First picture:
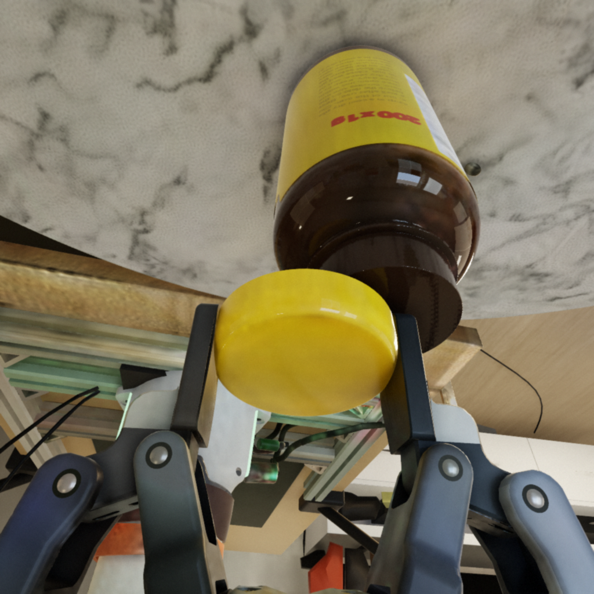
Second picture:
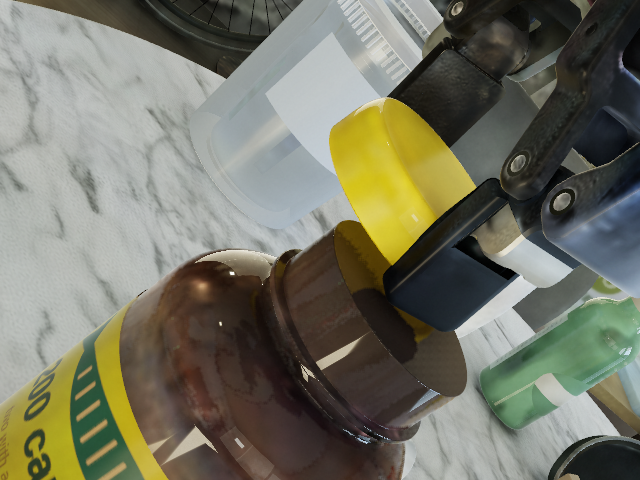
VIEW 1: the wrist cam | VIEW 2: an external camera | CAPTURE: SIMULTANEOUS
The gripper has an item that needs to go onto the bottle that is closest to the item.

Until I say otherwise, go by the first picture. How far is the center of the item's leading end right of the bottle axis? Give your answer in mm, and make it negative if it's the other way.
-26.0
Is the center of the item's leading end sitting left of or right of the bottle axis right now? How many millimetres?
left, 26.0 mm
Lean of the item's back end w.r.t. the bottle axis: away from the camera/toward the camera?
toward
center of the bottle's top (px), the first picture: (384, 321)
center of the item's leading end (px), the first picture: (304, 334)
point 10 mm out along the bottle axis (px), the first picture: (388, 346)
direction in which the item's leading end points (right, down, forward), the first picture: [0.02, -0.71, 0.71]
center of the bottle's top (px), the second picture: (402, 305)
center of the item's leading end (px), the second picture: (399, 217)
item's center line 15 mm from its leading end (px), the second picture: (448, 184)
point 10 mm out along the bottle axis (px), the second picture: (436, 281)
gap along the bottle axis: 5.9 mm
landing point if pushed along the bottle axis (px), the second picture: (381, 230)
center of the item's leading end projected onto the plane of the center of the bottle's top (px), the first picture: (304, 320)
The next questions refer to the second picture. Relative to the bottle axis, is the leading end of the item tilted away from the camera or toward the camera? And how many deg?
toward, 1°
